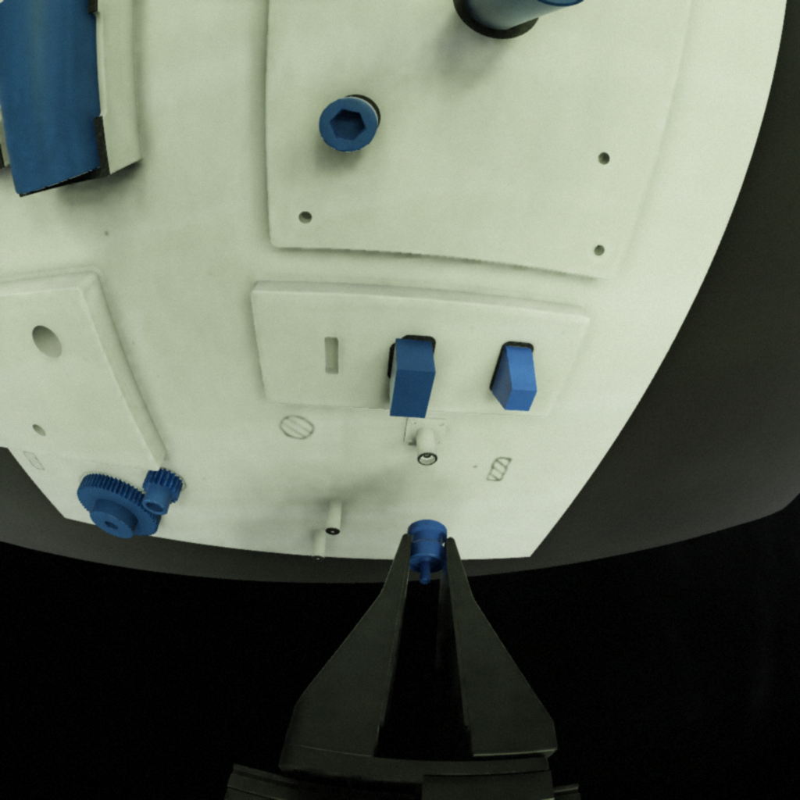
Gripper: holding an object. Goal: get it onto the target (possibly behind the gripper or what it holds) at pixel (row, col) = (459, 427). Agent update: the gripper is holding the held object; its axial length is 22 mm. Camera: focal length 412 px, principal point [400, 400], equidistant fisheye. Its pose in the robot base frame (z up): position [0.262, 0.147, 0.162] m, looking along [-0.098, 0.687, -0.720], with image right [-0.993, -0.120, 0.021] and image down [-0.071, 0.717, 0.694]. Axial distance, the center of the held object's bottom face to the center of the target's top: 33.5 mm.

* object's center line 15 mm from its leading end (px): [425, 564]
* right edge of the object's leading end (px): [447, 530]
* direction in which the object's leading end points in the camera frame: [0.08, -0.58, 0.81]
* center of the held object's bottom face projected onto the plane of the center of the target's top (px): [422, 459]

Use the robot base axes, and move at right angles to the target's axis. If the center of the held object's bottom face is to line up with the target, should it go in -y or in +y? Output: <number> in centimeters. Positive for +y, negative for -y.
0.00

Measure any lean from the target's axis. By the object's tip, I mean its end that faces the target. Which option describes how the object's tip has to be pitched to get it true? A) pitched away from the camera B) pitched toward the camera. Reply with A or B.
B

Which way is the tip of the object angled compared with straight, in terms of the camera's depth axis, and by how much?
Away from the camera, 9°

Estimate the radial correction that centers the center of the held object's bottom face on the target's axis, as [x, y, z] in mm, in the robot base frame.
[-2.2, 0.0, 0.0]

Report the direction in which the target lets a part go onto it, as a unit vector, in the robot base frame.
[0.00, 0.00, -1.00]

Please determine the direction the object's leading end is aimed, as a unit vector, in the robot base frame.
[-0.12, 0.14, -0.98]
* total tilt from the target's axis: 10 degrees
